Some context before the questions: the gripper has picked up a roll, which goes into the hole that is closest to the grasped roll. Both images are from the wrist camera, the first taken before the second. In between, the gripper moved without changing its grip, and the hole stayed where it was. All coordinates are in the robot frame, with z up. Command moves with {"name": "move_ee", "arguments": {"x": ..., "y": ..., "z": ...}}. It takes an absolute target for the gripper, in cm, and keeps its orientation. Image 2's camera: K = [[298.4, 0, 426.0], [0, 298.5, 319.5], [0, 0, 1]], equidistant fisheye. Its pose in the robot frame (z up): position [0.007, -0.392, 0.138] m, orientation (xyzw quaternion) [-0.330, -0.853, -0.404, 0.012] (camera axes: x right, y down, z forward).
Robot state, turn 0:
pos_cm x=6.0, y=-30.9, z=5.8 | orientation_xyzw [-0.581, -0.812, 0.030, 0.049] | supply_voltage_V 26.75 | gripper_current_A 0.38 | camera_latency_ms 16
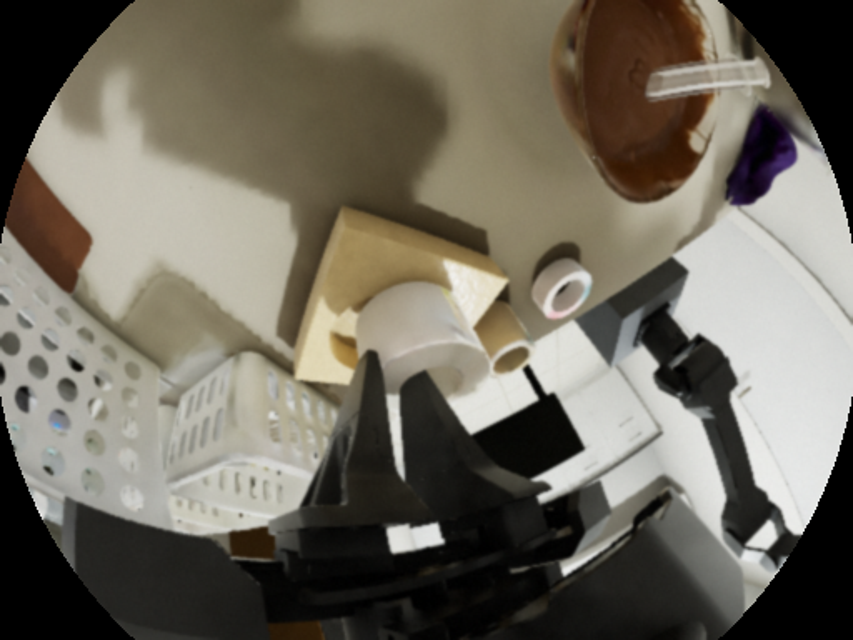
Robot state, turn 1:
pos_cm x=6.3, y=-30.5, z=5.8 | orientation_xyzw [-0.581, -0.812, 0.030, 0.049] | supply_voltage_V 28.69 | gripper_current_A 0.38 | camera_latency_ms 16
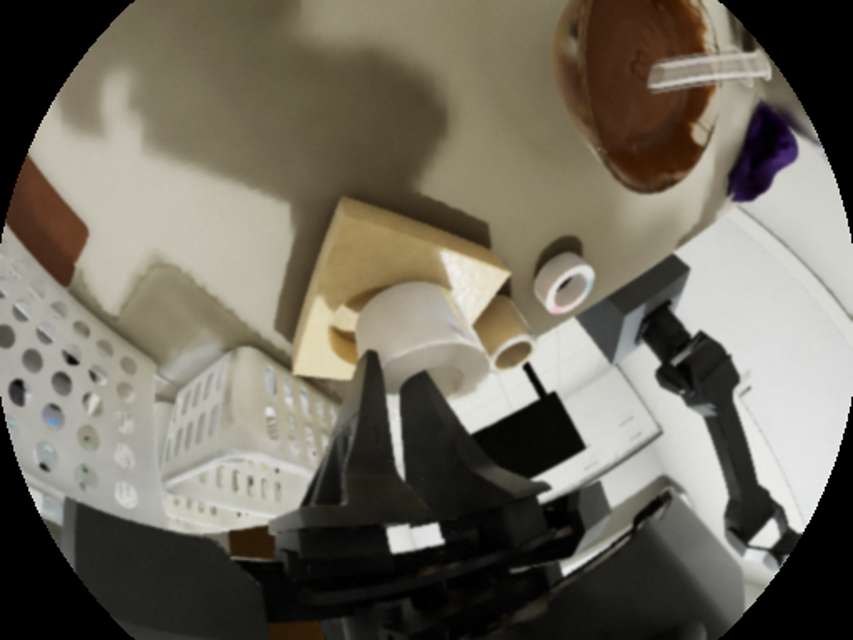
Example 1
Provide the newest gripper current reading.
0.38 A
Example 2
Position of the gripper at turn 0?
x=6.0, y=-30.9, z=5.8
